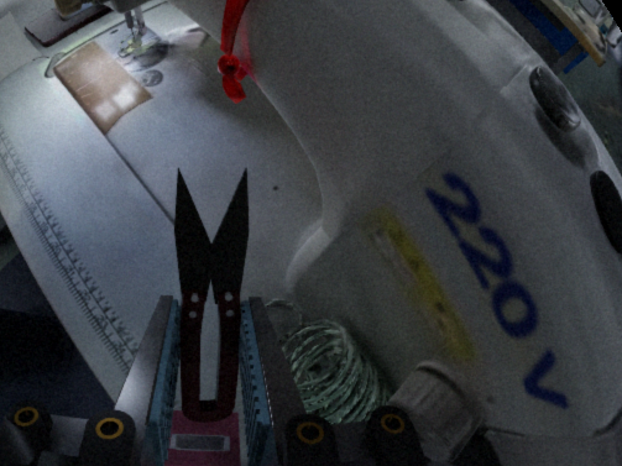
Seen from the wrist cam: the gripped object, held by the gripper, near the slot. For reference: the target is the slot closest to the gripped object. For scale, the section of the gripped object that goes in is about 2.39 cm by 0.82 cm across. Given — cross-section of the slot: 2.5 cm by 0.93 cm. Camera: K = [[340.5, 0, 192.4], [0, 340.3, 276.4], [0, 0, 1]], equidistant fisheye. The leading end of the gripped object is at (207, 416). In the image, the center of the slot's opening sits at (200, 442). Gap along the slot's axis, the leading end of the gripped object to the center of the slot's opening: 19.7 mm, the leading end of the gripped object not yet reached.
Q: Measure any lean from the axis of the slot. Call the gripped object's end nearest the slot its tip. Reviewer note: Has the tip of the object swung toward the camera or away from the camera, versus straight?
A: The tip has swung 3° away from the camera.

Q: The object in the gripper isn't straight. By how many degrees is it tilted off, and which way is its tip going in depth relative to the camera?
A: 3°, tip away from the camera

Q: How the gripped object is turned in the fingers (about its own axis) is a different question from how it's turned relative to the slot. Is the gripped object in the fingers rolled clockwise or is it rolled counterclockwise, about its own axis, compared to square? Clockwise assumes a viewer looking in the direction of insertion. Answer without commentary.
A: counterclockwise

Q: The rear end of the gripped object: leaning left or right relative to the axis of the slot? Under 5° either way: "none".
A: none

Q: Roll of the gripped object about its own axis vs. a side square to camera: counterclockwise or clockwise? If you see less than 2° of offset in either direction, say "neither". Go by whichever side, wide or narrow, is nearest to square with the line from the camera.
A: counterclockwise

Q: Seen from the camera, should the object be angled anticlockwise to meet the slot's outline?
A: No

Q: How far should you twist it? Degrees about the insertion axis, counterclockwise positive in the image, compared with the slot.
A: -7

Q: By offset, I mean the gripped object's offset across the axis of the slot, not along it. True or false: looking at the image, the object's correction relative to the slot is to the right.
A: False

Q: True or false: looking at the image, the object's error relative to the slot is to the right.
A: True

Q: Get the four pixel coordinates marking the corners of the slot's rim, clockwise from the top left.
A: (176, 434), (224, 436), (224, 450), (174, 448)

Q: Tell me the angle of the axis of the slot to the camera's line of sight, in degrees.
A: 40

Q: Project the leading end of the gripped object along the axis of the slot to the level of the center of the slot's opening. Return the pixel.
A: (206, 442)

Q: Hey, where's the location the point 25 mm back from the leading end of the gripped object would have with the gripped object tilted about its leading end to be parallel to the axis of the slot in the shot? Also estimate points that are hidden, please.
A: (208, 376)

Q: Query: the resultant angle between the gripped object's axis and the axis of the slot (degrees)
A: 3
